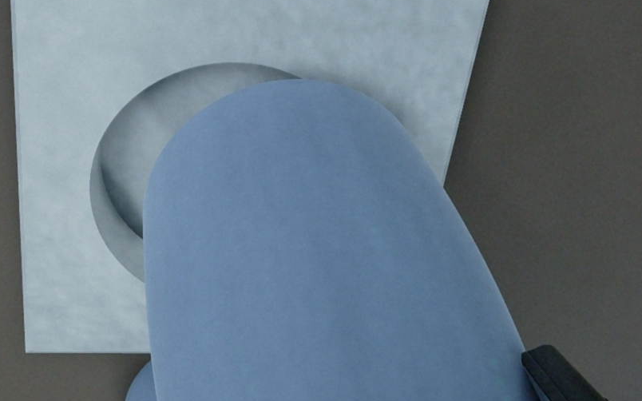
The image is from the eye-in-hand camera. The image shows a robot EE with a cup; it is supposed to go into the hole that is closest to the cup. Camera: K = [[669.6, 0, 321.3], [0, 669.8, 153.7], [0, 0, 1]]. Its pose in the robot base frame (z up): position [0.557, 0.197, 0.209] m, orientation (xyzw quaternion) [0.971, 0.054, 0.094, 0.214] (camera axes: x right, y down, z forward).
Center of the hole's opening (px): (233, 194)
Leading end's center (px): (288, 210)
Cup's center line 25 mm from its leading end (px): (305, 265)
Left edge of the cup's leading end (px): (145, 238)
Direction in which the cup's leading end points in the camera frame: [-0.21, -0.45, 0.87]
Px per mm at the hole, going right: 3.4
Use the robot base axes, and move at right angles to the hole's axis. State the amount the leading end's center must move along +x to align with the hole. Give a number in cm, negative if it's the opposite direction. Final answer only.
-1.4
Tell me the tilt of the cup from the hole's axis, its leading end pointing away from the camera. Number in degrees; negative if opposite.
-2.4
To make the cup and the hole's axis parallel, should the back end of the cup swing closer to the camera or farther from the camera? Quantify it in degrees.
2.4 degrees closer
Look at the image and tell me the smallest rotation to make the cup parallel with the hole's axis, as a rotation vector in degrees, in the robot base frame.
[-2, -3, 0]
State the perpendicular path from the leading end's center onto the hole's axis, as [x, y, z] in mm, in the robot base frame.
[-14.1, -4.7, 0.0]
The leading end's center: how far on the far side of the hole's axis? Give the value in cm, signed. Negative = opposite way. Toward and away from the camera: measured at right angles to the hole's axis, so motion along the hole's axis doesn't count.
-0.1
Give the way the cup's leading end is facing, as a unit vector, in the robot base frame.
[-0.06, 0.03, -1.00]
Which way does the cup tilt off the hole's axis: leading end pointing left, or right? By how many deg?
2.7 degrees left
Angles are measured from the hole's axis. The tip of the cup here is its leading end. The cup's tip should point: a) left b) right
b
